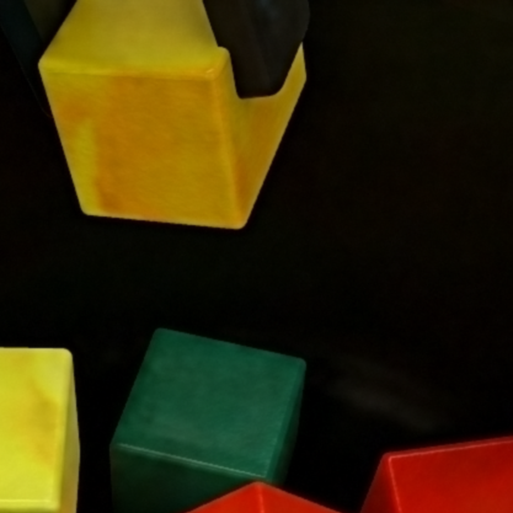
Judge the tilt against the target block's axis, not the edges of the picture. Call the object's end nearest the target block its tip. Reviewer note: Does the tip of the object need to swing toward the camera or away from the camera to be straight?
The tip needs to swing 2.6° away from the camera.

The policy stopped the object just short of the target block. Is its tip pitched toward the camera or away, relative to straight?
Its tip is pitched toward the camera.

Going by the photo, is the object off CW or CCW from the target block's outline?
It's off 2.1° CW.

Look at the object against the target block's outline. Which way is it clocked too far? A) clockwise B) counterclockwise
A

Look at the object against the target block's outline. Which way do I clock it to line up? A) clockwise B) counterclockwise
B

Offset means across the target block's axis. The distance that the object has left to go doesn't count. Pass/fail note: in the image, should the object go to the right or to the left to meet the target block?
To the right

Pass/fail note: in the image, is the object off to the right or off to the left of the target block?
Off to the left

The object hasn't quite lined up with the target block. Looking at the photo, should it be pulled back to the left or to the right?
It should be pulled back to the right.

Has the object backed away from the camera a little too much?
Yes

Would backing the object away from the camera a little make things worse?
Yes

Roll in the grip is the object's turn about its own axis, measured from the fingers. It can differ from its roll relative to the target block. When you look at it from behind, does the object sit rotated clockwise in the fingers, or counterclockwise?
clockwise

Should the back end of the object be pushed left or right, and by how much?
Right, 10.9°
